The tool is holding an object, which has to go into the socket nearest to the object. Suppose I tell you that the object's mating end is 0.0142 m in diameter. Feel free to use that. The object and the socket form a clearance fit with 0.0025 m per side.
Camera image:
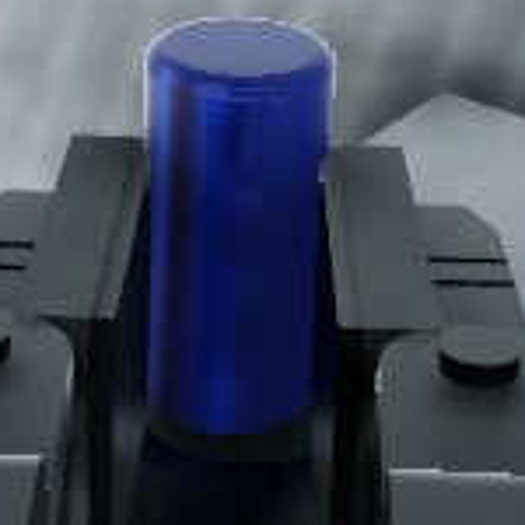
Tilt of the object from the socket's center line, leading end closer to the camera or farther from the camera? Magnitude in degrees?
2° closer
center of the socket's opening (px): (247, 393)
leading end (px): (228, 386)
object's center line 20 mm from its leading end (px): (236, 166)
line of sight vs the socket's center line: 56°
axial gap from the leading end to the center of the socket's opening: 1 mm
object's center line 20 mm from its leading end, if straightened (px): (235, 170)
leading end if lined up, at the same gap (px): (247, 384)
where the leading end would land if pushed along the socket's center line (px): (227, 395)
